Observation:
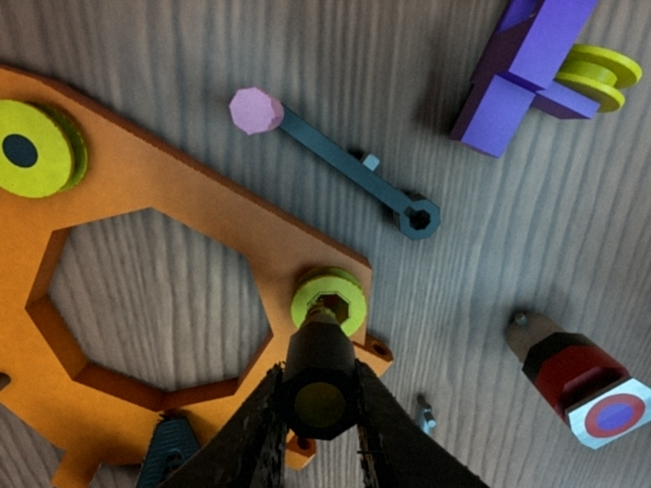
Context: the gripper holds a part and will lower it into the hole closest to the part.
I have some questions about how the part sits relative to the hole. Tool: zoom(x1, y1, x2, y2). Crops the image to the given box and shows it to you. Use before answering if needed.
zoom(240, 270, 430, 460)
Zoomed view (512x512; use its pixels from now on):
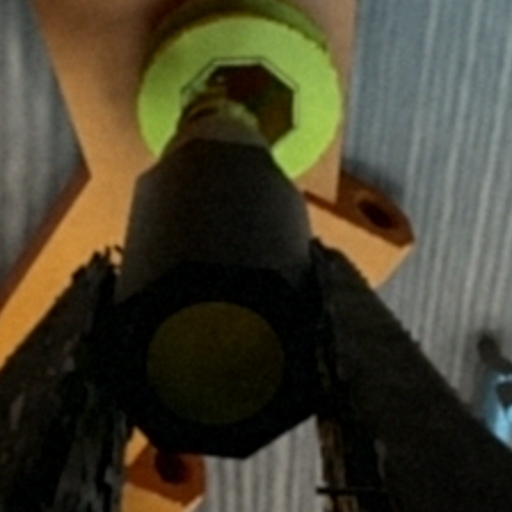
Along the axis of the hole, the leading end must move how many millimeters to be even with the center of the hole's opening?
12 mm
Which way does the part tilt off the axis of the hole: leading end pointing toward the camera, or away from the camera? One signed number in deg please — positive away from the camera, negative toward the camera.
9.2
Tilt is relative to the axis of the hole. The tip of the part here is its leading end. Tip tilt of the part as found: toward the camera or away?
As found, the tip is tilted 9.2° away from the camera.
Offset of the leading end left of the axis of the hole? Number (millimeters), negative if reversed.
4
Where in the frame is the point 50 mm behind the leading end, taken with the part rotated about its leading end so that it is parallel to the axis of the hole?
[233, 405]
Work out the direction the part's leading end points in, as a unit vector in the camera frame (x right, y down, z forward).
[-0.01, -0.21, 0.98]
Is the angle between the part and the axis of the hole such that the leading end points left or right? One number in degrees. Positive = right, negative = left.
1.3
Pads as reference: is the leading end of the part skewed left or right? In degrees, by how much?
Left, 0.1°
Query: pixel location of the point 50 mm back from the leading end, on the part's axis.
[215, 339]
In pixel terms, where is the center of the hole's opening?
[239, 110]
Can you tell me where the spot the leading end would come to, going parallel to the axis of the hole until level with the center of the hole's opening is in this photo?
[214, 81]
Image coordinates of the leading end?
[217, 122]
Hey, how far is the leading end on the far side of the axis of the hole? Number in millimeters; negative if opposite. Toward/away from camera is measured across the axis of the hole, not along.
-6
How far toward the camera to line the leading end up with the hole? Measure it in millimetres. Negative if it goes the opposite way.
-6
